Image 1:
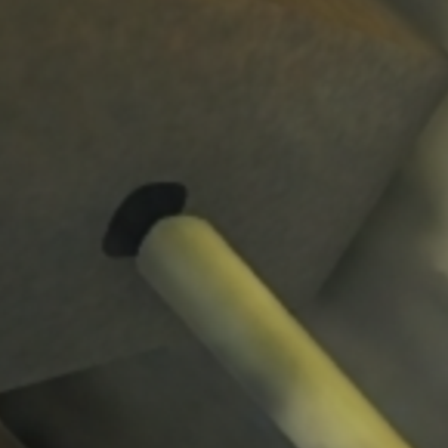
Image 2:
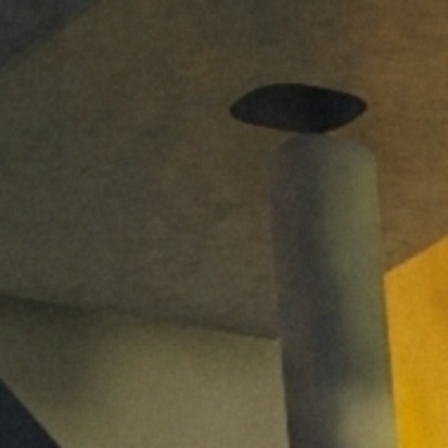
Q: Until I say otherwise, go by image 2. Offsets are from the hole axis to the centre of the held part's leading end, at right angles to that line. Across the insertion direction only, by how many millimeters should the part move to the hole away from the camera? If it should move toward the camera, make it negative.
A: +1 mm
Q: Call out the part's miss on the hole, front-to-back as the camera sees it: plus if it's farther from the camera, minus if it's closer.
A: -1 mm
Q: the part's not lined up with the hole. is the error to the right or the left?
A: to the right
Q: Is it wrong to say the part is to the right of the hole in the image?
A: No
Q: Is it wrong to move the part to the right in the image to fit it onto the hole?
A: Yes
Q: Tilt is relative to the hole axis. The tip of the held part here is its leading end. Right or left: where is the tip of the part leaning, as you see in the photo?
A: left
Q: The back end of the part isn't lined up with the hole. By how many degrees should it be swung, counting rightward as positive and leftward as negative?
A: -3°
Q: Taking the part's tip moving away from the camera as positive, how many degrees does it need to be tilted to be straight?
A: -7°
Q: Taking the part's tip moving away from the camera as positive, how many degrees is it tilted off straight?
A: 7°
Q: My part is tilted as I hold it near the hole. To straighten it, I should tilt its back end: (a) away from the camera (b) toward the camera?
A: a
